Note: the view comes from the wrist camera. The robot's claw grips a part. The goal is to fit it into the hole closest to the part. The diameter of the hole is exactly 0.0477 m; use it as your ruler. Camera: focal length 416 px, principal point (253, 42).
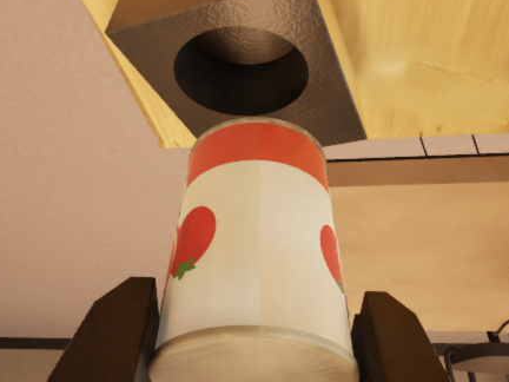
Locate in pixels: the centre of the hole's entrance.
(241, 76)

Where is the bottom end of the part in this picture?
(257, 166)

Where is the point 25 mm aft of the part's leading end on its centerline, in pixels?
(255, 237)

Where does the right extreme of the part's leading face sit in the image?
(325, 169)

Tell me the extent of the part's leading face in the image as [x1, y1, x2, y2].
[189, 115, 326, 207]

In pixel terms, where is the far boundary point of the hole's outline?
(240, 115)

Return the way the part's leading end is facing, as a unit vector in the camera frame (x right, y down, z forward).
[0.02, -0.56, 0.83]

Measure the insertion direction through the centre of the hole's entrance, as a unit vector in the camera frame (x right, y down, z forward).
[0.04, -0.70, 0.71]

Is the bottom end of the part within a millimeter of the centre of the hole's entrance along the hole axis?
no

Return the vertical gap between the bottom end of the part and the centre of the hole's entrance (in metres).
0.0265 m

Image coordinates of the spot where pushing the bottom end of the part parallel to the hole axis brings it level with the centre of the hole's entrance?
(259, 102)

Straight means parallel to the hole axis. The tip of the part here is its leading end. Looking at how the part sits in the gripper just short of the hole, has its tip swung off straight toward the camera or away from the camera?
Its tip has swung 11° away from the camera.

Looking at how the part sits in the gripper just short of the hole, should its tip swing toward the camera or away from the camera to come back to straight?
Its tip should swing 11° toward the camera.

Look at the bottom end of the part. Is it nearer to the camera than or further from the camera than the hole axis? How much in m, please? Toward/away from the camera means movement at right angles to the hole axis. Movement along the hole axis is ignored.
further, 0.0145 m

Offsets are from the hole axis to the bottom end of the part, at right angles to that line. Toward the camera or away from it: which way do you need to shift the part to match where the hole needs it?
Toward
